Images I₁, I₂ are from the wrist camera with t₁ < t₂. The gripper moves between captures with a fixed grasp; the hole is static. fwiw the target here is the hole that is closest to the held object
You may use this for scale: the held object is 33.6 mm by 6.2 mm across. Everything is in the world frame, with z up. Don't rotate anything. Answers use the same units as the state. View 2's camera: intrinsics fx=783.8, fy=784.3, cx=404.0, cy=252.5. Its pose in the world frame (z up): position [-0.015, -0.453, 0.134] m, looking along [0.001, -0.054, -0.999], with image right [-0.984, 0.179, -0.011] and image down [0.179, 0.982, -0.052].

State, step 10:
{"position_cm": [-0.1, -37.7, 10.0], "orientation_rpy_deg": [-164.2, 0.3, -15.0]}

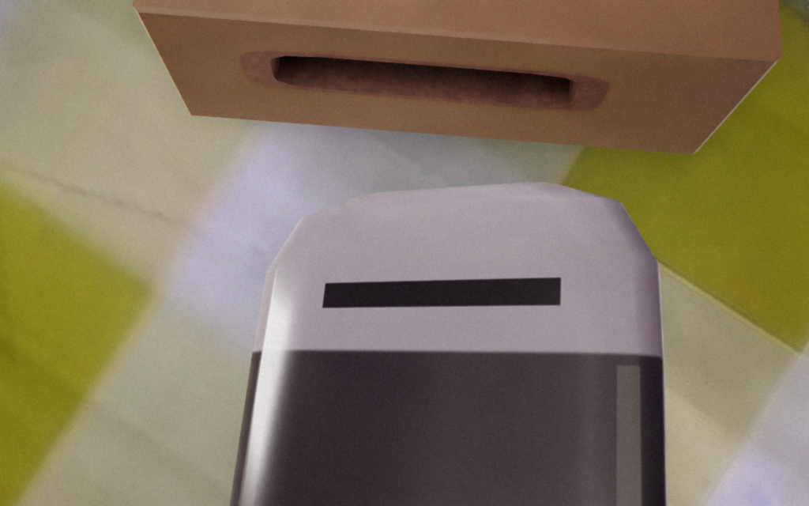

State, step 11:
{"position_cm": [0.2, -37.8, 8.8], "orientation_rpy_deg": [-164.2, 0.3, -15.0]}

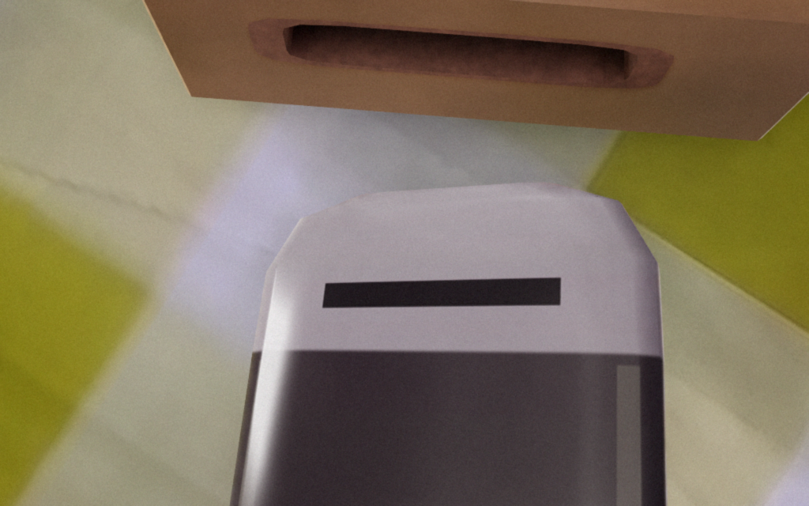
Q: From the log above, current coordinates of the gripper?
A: [0.2, -37.8, 8.8]
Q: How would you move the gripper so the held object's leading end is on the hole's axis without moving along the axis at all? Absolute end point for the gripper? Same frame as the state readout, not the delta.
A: [0.3, -37.7, 8.3]
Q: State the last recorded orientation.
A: [-164.2, 0.3, -15.0]
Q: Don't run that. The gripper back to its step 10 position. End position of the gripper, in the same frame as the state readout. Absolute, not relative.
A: [-0.1, -37.7, 10.0]
